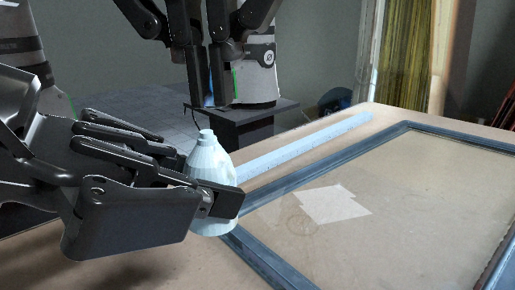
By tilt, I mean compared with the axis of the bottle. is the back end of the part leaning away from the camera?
yes

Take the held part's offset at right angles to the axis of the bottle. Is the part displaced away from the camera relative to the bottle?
Yes

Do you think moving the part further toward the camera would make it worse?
No

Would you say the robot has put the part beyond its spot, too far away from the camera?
Yes

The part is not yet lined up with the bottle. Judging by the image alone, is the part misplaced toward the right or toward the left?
Toward the right

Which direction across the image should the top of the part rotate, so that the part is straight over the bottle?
Left

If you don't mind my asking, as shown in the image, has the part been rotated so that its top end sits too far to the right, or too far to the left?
Its top end sits 5° too far to the right.

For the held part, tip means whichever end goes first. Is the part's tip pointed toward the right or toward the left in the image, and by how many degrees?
Toward the left, 5°
